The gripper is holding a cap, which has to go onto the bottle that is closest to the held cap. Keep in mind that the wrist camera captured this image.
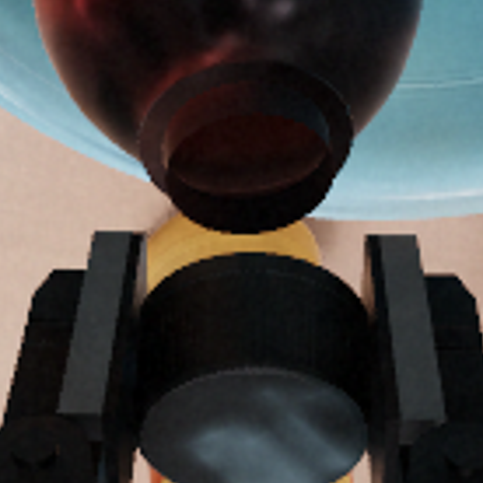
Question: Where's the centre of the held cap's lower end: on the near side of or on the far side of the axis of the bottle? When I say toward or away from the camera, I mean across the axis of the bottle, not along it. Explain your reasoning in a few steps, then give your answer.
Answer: Leading end at (253, 328), bottle at (246, 144)
Gap along the axis ≈ 33.7 mm
Pushed straight on, it lands at (234, 152)
Its miss has a component of 7.2 px to the far side
Scale that way ≈ 4.83 px/mm
Offset = 7.2 / 4.83 = 1.5 mm
Final answer: Far side

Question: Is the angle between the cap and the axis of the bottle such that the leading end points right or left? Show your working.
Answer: Leading end at (253, 328)
10 mm back along its center line: (252, 390)
If it were straight, that would be at (260, 389)
The difference has a component of 7.4 px left
At about 7.84 px/mm, that's 7.4 / 7.84 = 0.9 mm
Its tail end leans asin(0.9 / 10) = 5° that way, so its leading end points right
Final answer: Right

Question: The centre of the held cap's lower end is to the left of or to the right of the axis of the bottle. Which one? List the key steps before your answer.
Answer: Leading end at (253, 328), bottle at (246, 144)
Gap along the axis ≈ 33.7 mm
Pushed straight on, it lands at (234, 152)
Its miss has a component of 13.1 px left
Scale that way ≈ 6.7 px/mm
Offset = 13.1 / 6.7 = 2.0 mm
Final answer: Left

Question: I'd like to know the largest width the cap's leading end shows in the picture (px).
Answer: 232 px

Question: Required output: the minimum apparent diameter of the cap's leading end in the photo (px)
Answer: 148 px

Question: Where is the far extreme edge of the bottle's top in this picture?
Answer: (254, 218)

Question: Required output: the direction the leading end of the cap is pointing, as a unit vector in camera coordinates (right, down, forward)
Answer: [0.02, -0.67, 0.75]

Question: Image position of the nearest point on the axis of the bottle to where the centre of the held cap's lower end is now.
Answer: (267, 319)
